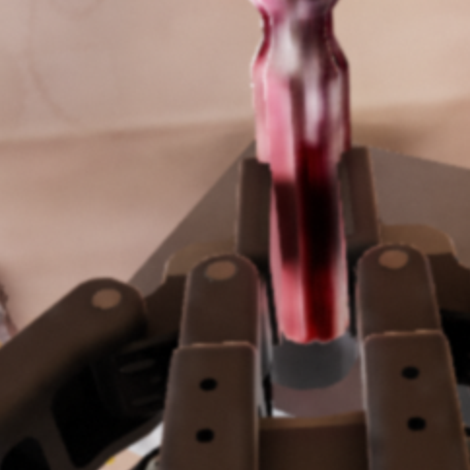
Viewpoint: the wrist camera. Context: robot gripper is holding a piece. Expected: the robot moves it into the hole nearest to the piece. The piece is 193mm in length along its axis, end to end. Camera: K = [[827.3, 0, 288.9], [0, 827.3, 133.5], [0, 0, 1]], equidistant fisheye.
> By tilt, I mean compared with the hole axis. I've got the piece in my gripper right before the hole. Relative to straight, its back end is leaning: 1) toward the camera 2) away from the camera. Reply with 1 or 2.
2
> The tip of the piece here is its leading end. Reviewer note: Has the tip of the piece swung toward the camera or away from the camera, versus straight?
The tip has swung 11° toward the camera.
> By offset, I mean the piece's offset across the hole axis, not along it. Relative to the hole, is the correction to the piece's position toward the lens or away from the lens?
Toward the lens
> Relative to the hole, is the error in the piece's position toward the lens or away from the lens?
Away from the lens
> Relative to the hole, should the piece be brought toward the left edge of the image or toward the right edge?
It should be brought toward the left edge.
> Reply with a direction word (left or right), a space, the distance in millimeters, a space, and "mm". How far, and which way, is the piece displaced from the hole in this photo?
right 1.9 mm
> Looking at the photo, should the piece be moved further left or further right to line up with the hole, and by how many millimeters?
Further left, 1.9 mm
